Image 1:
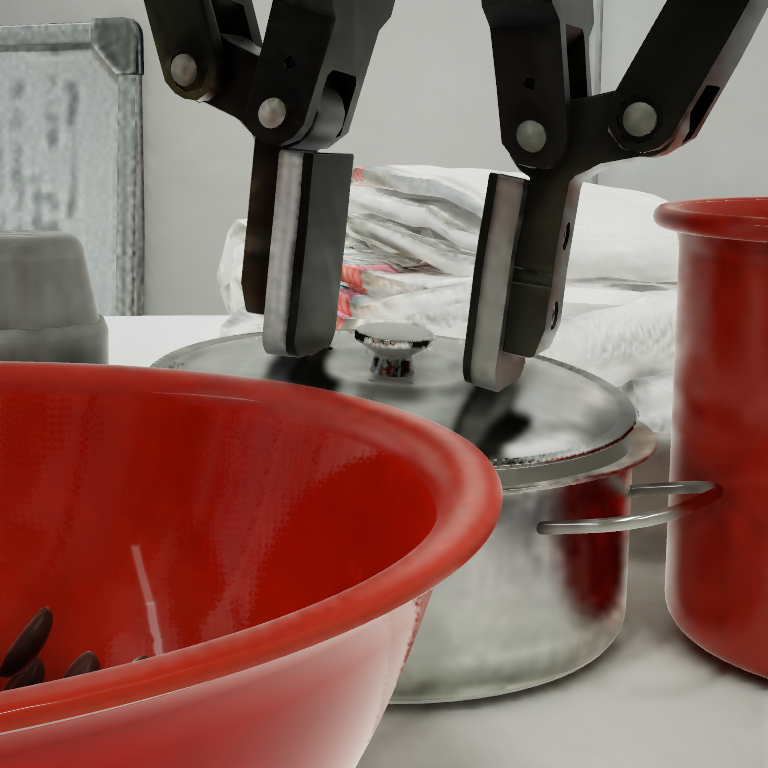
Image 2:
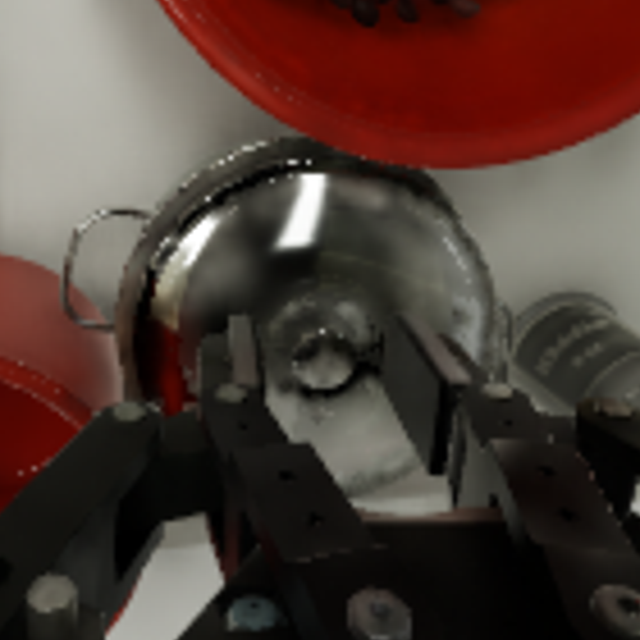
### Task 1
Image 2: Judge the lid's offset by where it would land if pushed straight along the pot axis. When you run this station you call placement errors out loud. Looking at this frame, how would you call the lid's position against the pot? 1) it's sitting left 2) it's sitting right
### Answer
2

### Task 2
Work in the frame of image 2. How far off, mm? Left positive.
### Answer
-1.5 mm

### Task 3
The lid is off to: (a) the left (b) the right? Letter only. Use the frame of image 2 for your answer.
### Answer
b

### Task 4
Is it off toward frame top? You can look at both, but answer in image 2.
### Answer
No

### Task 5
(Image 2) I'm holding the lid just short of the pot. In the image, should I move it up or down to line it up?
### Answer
up

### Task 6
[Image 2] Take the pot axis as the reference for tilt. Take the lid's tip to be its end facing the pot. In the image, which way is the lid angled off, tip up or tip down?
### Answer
Tip down

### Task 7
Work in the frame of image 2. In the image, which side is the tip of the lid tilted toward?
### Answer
Right

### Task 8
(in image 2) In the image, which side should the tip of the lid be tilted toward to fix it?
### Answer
Left

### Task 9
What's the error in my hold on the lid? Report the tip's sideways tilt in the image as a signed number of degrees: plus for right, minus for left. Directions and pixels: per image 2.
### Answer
6°
